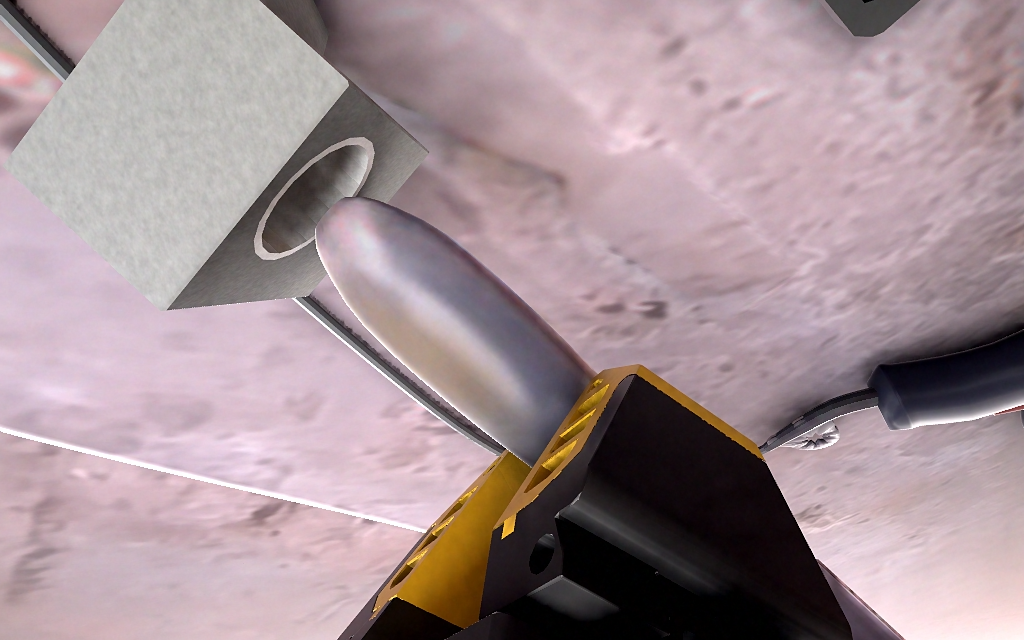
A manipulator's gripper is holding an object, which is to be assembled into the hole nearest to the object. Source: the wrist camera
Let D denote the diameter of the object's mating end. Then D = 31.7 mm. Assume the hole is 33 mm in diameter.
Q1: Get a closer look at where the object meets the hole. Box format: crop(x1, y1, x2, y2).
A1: crop(240, 30, 660, 450)
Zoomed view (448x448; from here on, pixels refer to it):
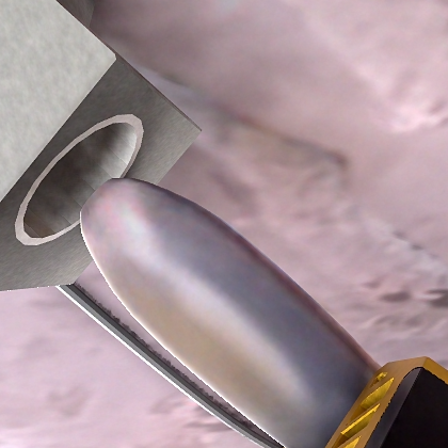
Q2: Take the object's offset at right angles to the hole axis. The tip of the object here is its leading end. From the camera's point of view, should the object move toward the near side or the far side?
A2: Toward the near side.
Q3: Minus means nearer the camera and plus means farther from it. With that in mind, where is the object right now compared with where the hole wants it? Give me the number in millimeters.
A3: +9.6 mm
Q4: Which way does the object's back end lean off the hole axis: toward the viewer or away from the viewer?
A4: away
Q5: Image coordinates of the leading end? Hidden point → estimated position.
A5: (97, 196)
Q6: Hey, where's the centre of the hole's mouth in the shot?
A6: (82, 182)
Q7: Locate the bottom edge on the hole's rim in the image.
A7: (29, 237)
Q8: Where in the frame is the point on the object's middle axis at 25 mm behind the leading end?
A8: (177, 268)
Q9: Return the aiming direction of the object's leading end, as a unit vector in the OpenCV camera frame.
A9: [-0.74, -0.67, -0.12]
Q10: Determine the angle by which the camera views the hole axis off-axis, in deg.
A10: 69 deg
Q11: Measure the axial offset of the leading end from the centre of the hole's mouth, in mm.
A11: 1.2 mm
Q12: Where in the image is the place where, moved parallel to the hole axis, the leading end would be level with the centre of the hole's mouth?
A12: (93, 193)
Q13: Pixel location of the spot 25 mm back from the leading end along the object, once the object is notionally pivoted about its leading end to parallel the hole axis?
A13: (175, 268)
